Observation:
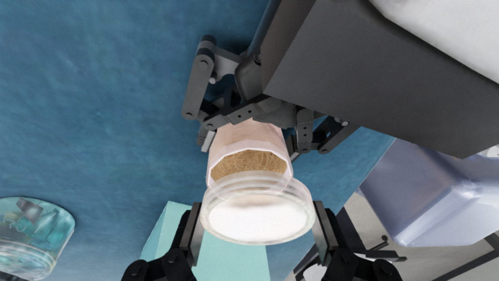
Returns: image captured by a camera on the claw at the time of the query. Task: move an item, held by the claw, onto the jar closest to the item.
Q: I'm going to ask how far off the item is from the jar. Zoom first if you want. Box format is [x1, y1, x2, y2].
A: [150, 60, 350, 260]
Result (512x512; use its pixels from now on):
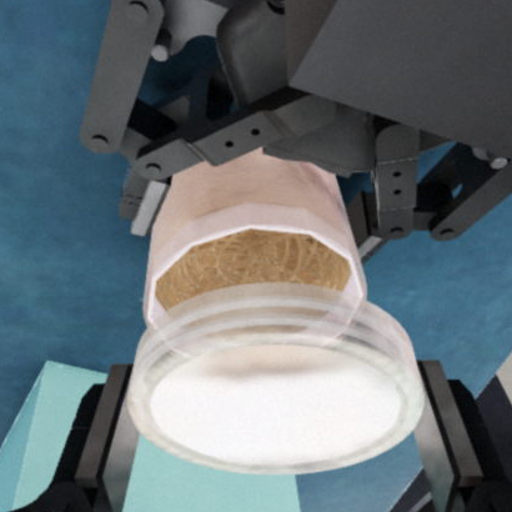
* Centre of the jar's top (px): (253, 307)
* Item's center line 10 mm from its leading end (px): (274, 401)
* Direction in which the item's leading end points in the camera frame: [0.01, -0.67, 0.74]
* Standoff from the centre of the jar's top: 28.0 mm
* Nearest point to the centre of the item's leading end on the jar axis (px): (261, 377)
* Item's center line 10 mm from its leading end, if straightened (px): (278, 400)
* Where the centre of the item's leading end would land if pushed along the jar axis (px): (263, 299)
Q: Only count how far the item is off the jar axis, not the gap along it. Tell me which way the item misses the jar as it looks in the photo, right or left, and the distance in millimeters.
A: Right, 4.1 millimeters
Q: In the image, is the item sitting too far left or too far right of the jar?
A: Right
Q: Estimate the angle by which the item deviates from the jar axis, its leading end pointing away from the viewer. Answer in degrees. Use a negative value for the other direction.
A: -2
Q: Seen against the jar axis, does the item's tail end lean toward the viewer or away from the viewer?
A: Away
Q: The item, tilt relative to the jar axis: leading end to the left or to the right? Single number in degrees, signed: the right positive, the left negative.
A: 6
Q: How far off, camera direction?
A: 3.1 mm too close to the camera.
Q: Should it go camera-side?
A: No.
